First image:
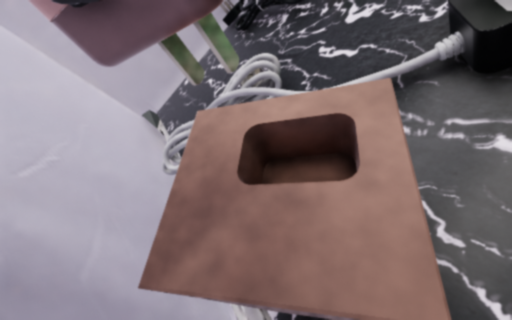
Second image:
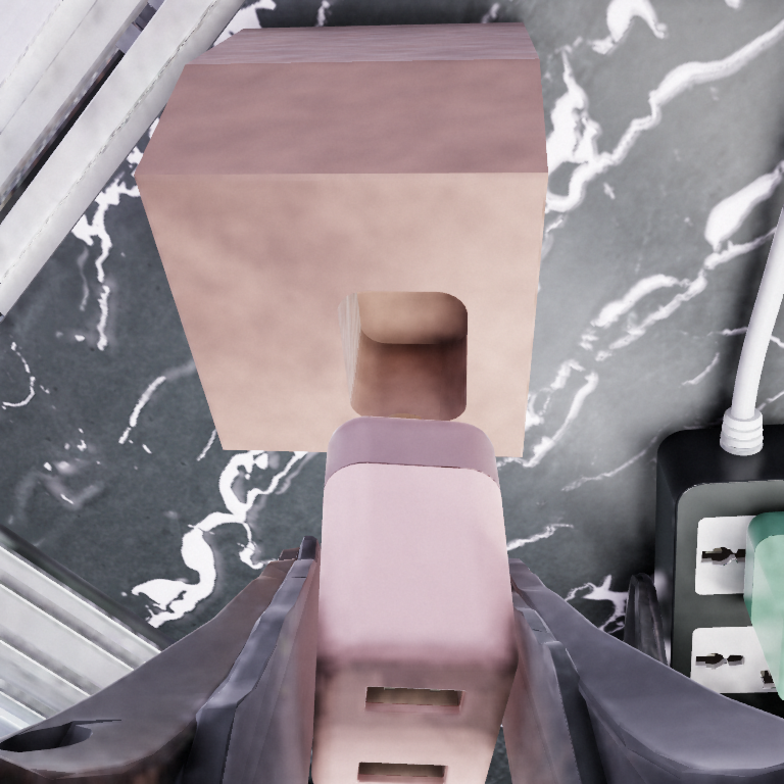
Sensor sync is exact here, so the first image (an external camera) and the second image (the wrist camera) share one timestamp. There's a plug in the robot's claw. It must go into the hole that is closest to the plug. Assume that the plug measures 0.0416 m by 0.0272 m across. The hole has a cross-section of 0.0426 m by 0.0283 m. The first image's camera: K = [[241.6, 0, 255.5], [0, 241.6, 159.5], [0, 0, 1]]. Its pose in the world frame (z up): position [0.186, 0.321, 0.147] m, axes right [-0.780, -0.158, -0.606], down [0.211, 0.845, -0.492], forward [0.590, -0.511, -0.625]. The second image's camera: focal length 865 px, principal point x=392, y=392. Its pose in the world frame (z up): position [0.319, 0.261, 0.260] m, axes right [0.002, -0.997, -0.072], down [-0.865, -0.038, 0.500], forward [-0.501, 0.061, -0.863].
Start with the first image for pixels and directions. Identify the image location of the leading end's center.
x=217, y=75
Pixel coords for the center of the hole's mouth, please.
x=294, y=148
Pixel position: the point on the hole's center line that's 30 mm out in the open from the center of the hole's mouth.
x=270, y=84
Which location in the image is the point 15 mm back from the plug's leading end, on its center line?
x=179, y=23
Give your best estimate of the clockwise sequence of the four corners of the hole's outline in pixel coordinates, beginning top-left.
x=245, y=125, x=353, y=110, x=362, y=179, x=234, y=185
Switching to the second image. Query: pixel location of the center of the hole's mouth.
x=405, y=361
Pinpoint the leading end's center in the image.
x=401, y=441
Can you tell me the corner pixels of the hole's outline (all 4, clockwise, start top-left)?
x=334, y=291, x=467, y=292, x=466, y=422, x=352, y=419
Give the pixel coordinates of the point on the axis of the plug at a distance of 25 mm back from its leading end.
x=403, y=539
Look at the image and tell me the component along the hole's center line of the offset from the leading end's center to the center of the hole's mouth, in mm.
34.7
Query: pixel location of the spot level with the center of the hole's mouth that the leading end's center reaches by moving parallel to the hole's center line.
x=412, y=316
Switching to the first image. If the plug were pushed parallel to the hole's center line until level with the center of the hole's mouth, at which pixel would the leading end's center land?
x=258, y=146
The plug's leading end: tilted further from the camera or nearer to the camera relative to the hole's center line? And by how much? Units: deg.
9° nearer
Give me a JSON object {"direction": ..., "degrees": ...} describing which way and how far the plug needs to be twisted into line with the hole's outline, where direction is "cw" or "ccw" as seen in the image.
{"direction": "ccw", "degrees": 7}
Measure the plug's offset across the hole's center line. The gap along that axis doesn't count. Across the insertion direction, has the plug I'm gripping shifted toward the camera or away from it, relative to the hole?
It has shifted away from the camera.
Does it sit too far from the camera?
Yes.
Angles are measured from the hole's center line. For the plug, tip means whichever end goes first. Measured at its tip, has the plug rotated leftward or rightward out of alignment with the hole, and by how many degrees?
Rightward, 7°
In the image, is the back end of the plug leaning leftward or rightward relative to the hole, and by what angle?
Leftward, 7°
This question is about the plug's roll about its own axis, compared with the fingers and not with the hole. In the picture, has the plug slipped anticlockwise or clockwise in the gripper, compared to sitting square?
clockwise
